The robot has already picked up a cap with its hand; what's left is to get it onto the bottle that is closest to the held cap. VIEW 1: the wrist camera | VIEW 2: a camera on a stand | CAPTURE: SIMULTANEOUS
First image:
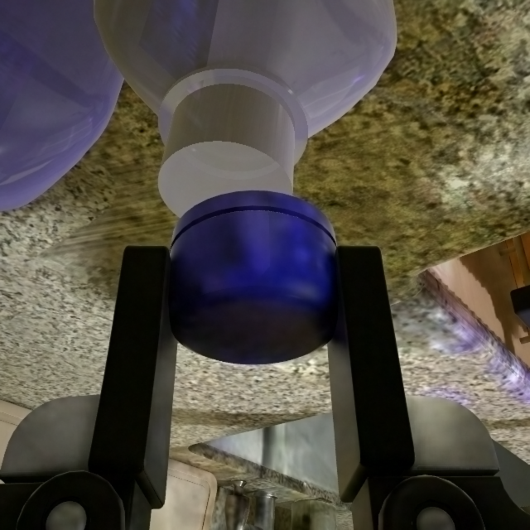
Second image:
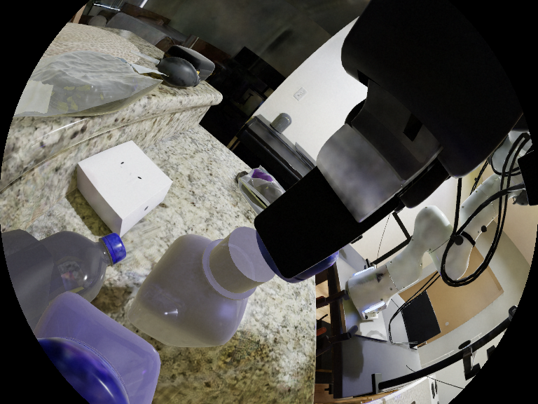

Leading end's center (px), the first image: (253, 244)
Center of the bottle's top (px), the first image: (225, 192)
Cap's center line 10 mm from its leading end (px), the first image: (254, 289)
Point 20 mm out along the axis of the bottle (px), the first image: (213, 278)
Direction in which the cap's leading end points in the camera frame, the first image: [-0.02, -0.83, 0.56]
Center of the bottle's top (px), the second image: (255, 253)
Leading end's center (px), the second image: (283, 249)
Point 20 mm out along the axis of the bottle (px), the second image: (289, 228)
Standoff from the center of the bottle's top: 9.1 mm
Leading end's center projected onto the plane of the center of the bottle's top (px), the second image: (268, 258)
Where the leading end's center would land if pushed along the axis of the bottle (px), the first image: (257, 208)

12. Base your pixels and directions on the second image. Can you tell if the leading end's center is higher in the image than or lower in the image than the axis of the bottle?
Lower

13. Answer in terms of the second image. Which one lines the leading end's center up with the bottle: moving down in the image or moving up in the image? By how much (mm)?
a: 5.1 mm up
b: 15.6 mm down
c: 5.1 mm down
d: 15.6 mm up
a

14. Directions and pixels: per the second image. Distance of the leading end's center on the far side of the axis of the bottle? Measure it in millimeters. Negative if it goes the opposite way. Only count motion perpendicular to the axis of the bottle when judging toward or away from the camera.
5.4

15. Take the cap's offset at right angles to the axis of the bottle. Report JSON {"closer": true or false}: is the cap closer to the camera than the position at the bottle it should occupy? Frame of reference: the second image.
{"closer": false}

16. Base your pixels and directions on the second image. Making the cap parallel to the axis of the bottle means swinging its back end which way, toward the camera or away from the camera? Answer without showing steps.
Toward

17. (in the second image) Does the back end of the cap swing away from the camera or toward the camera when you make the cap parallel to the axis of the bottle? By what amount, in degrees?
Toward, 4°

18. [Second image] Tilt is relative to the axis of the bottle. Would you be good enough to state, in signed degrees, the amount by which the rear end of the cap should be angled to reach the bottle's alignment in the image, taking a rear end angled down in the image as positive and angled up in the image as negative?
-2°
